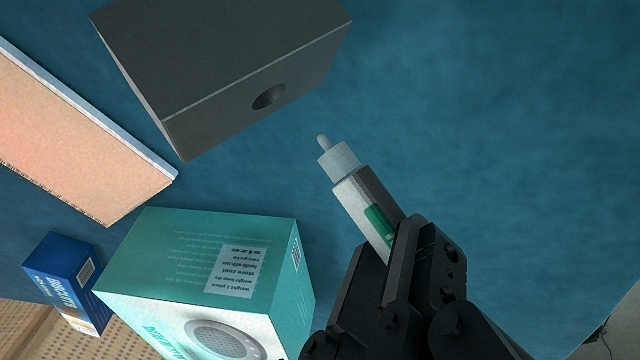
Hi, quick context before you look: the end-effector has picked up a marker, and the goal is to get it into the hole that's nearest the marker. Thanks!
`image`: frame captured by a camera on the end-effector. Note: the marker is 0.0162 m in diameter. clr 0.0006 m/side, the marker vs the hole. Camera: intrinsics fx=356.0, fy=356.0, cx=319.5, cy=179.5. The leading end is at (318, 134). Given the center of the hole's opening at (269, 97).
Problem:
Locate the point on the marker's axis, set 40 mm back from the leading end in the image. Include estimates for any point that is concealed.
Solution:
(383, 223)

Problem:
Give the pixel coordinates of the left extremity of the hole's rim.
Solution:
(252, 109)

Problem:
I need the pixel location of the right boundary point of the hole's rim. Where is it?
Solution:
(285, 84)

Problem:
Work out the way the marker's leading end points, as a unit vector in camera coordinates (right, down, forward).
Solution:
[-0.58, -0.81, 0.07]

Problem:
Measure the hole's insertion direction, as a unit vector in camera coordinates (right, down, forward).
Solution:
[-0.58, -0.81, 0.06]

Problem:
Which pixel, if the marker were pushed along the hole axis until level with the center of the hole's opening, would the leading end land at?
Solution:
(274, 73)

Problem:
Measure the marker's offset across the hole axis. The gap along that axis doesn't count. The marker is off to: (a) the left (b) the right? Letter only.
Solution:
b

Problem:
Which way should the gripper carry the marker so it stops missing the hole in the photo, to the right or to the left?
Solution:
It should carry it to the left.

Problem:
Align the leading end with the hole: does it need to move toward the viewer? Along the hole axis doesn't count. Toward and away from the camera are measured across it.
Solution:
no

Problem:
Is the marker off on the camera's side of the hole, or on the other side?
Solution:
the camera's side

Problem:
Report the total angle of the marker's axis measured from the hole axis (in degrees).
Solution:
0.7 deg

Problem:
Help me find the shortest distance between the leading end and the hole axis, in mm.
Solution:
19.1 mm
